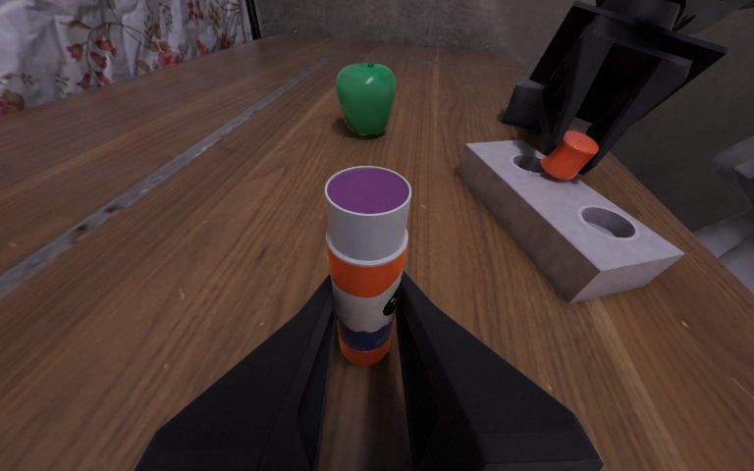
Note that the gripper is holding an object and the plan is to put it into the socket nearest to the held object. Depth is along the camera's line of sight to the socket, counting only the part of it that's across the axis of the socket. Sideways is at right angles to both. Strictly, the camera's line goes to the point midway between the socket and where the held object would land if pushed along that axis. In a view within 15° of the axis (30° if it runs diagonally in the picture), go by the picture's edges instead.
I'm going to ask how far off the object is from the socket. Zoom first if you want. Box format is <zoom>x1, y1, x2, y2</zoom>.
<zoom>460, 100, 590, 230</zoom>
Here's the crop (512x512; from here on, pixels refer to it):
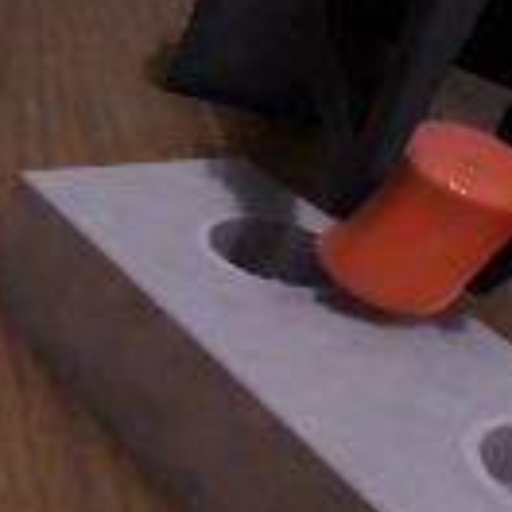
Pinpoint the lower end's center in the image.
(380, 268)
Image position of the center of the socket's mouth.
(281, 251)
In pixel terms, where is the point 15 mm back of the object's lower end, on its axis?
(435, 207)
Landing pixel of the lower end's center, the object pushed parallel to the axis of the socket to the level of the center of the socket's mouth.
(367, 292)
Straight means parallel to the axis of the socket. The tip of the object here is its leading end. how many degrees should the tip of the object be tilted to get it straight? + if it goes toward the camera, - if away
+5°
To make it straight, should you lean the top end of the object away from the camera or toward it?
away
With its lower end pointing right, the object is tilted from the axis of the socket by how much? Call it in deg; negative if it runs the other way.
-11
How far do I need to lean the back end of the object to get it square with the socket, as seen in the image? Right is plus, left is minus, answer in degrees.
-11°
